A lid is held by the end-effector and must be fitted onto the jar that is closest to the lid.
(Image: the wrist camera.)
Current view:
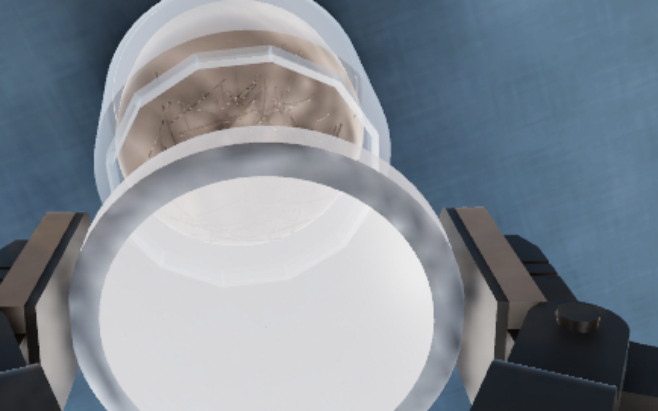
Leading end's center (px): [265, 301]
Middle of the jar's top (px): [245, 179]
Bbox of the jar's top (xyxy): [105, 54, 380, 287]
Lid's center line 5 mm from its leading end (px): [265, 319]
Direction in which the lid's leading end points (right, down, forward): [0.02, -0.36, 0.93]
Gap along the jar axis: 0.0370 m
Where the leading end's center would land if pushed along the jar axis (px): [248, 176]
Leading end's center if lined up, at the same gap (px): [262, 305]

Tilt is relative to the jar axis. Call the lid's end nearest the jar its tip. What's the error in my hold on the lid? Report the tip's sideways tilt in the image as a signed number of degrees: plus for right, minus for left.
4°

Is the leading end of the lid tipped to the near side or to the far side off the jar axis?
Far side

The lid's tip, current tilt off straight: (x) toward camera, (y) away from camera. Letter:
y

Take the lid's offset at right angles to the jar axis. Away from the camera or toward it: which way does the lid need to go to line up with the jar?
away
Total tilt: 9 degrees
